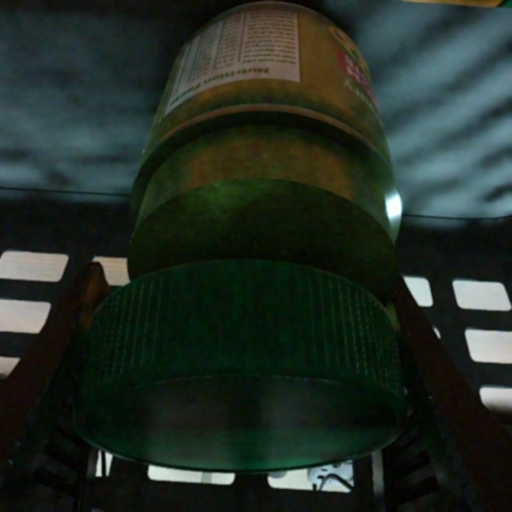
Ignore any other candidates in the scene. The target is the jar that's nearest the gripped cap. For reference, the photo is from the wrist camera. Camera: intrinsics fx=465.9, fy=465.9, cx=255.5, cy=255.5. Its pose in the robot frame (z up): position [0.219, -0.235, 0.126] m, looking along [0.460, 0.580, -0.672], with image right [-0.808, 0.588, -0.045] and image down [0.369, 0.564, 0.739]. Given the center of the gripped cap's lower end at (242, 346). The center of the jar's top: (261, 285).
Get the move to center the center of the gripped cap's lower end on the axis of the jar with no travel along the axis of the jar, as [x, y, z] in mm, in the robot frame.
[-9.9, -6.8, 0.0]

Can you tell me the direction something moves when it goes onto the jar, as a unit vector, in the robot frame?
[0.00, 0.00, -1.00]

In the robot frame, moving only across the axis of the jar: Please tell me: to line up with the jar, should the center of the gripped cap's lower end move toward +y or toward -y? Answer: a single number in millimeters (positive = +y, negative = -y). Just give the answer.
-6.8

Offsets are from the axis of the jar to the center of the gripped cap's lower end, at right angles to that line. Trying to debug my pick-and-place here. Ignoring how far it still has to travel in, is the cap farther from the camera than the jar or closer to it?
Farther

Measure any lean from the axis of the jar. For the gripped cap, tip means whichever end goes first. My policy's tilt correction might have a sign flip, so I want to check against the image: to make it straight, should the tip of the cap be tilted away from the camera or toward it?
The tip should be tilted away from the camera.

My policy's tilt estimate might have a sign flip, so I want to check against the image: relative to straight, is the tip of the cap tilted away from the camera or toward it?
The tip is tilted toward the camera.

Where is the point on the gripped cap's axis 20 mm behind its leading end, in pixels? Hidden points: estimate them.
(241, 436)

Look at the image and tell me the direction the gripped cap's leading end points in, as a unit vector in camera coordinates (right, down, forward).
[-0.01, -0.80, 0.60]

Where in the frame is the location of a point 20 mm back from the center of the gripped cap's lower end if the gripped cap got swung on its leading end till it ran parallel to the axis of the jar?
(235, 433)

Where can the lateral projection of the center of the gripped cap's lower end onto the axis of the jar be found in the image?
(260, 318)

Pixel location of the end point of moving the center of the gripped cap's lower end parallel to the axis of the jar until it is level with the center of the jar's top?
(244, 314)

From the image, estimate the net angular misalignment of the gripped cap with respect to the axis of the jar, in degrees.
6°
